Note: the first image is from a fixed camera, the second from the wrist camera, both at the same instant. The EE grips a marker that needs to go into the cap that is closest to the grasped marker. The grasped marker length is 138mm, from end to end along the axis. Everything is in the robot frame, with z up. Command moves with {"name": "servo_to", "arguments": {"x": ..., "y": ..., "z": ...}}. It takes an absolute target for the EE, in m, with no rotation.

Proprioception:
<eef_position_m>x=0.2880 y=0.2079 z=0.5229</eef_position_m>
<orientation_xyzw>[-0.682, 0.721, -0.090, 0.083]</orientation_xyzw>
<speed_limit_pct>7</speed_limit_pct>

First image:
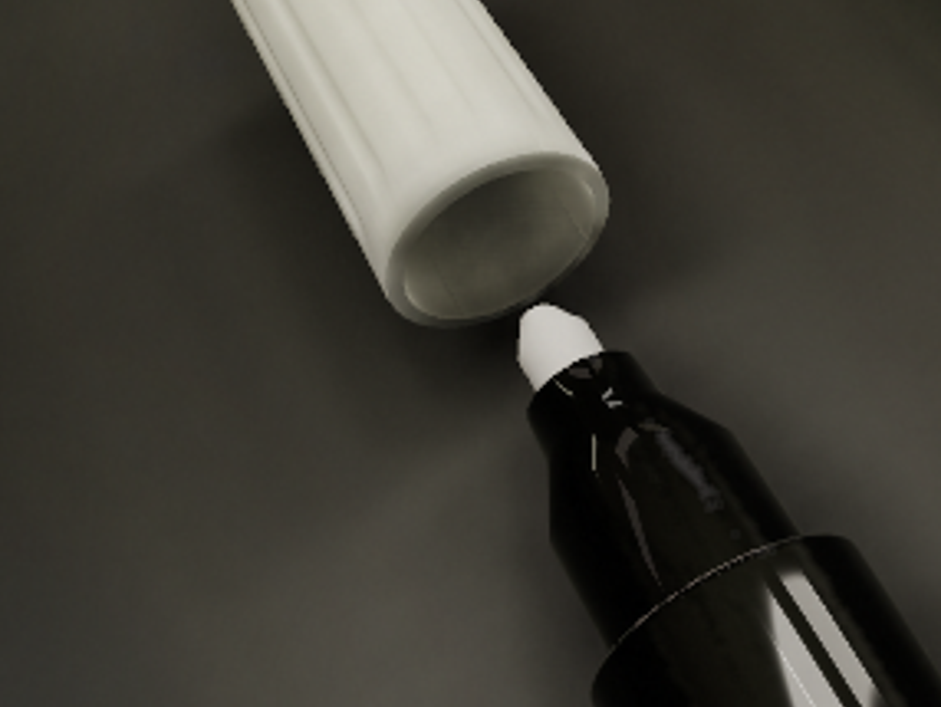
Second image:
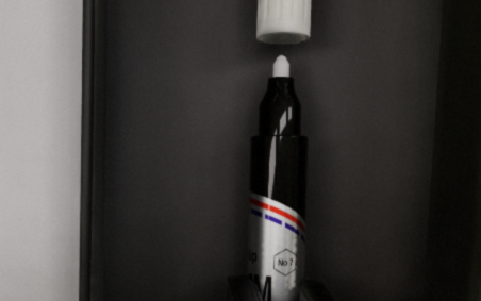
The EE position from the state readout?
x=0.2880 y=0.2079 z=0.5229

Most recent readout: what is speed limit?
7%
